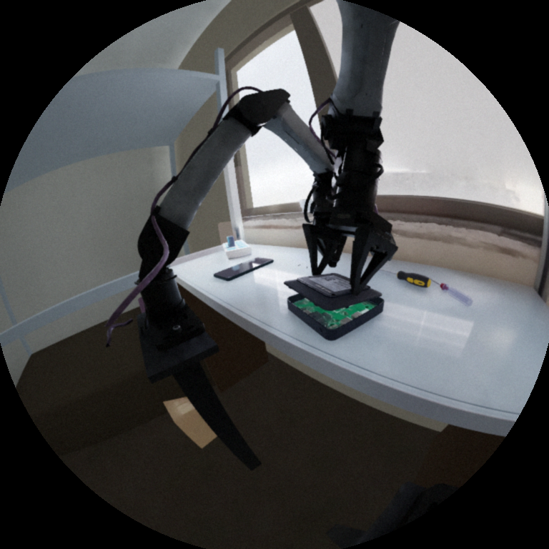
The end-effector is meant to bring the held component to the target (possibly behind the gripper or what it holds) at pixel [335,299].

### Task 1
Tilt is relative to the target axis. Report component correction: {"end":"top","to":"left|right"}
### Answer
{"end":"top","to":"left"}

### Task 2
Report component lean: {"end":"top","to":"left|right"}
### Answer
{"end":"top","to":"right"}

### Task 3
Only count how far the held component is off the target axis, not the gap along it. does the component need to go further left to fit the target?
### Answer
no

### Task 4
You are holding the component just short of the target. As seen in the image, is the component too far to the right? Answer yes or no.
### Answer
No

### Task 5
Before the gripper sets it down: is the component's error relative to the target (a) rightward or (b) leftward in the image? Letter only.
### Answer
b

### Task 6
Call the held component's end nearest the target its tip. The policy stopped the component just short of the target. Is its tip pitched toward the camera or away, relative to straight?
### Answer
Its tip is pitched toward the camera.

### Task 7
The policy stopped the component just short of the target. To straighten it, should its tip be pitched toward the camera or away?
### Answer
Its tip should be pitched away from the camera.
